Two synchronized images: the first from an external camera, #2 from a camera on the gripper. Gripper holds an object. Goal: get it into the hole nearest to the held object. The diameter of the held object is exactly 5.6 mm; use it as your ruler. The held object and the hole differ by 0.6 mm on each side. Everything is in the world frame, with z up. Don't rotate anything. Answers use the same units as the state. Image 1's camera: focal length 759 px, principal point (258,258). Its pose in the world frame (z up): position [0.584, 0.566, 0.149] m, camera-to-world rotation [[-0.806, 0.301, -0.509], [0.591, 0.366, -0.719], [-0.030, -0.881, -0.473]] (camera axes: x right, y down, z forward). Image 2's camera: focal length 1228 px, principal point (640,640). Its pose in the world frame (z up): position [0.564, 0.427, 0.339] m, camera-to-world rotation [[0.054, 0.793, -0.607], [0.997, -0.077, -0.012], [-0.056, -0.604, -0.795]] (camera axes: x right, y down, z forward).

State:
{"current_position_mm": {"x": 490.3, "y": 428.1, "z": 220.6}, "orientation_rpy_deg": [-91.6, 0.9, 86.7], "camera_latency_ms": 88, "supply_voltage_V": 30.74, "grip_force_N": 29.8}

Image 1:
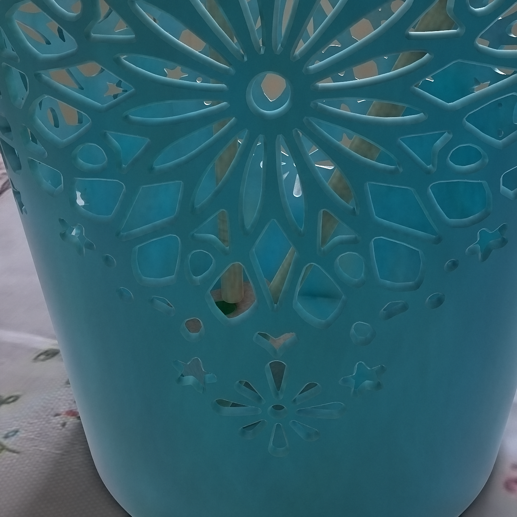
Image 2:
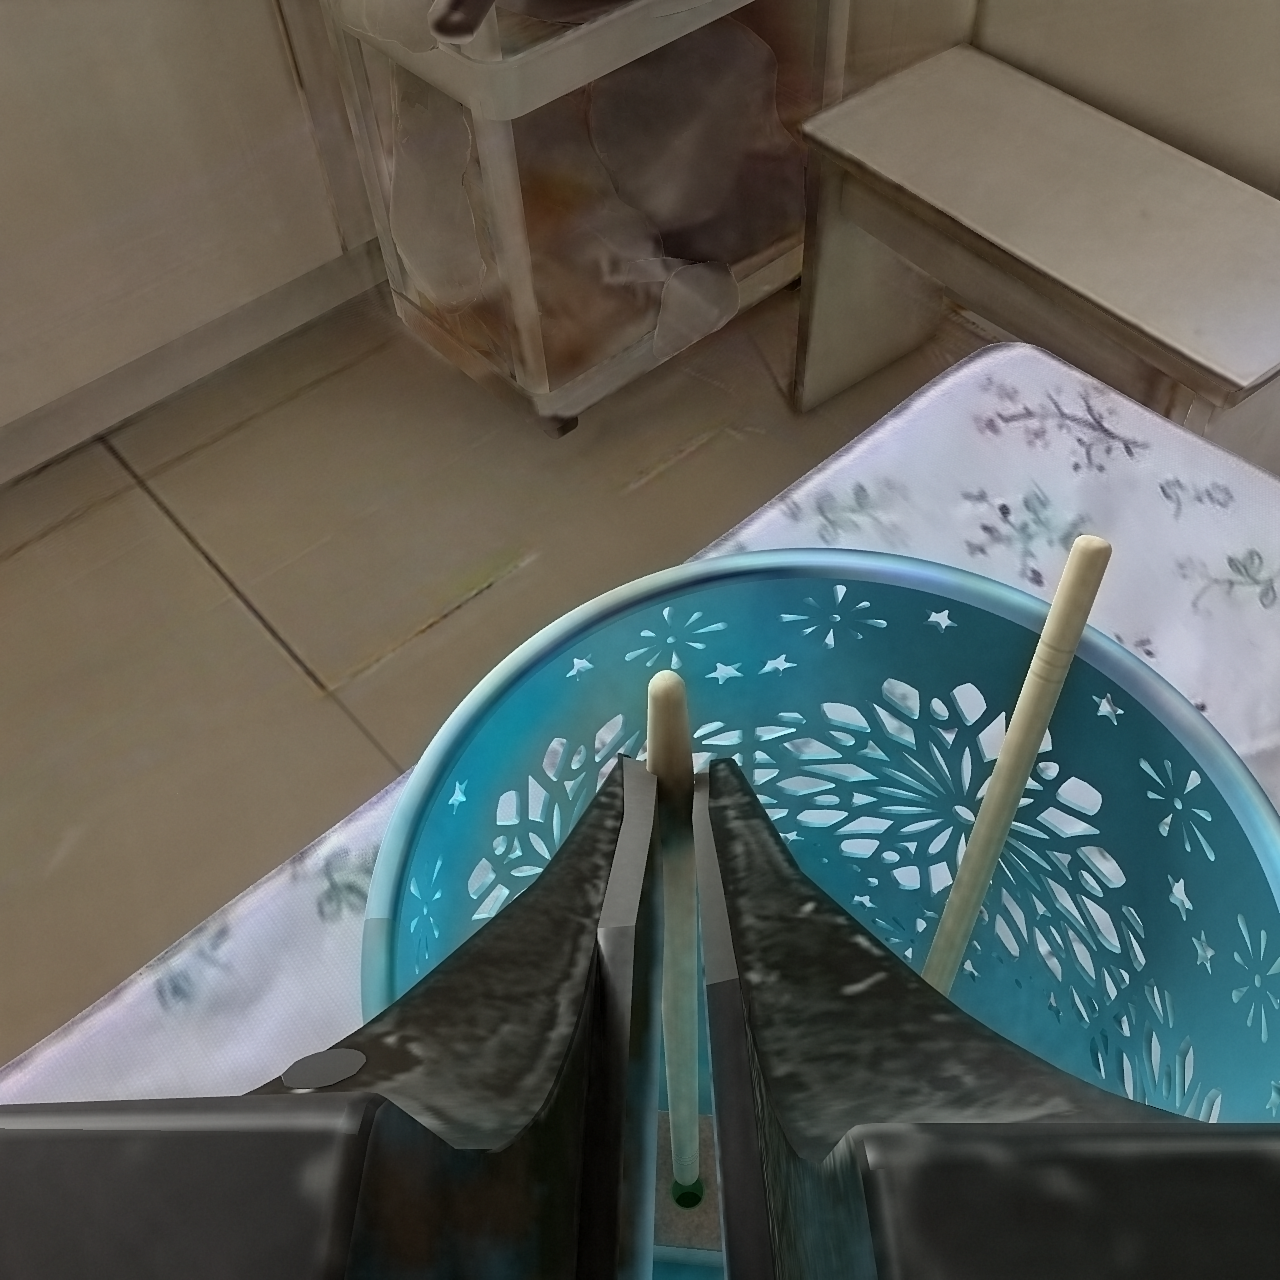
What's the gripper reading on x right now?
490.3
